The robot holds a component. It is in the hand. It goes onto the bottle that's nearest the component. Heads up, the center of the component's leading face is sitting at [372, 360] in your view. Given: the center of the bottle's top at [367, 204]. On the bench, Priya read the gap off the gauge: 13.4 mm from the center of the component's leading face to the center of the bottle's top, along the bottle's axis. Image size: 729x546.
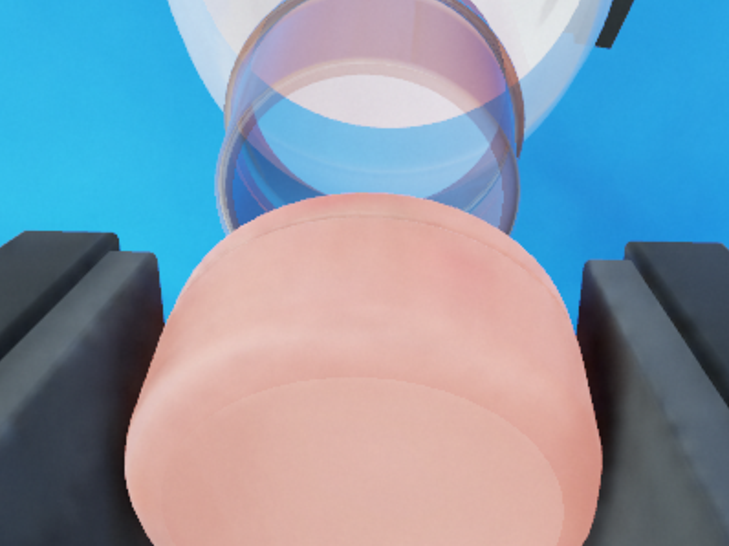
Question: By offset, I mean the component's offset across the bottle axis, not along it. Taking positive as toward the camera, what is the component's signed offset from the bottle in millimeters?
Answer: -5.4 mm
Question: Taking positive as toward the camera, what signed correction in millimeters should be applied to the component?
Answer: +5.4 mm
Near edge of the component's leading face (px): [389, 187]
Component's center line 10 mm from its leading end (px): [366, 462]
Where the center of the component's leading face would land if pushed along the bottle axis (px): [379, 260]
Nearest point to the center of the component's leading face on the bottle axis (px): [357, 301]
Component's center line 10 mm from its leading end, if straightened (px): [365, 459]
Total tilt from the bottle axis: 1°
